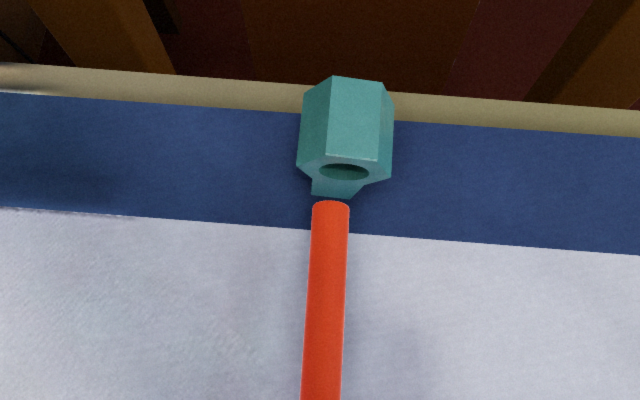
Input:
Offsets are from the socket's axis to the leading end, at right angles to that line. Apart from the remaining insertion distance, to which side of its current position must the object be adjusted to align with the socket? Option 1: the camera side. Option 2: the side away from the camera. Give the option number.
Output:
1
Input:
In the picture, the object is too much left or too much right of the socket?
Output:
Too much left
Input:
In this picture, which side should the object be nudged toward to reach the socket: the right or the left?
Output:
It should be nudged toward the right.
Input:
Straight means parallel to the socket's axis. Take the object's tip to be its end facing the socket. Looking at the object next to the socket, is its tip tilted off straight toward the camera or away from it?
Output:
Its tip is tilted off away from the camera.
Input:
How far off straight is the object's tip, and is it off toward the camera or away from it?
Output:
5°, away from the camera
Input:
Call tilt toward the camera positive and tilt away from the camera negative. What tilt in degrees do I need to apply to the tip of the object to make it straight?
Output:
+5°
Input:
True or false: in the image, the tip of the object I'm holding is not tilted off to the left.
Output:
False
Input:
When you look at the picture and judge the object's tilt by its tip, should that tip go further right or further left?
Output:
The tip should go further right.
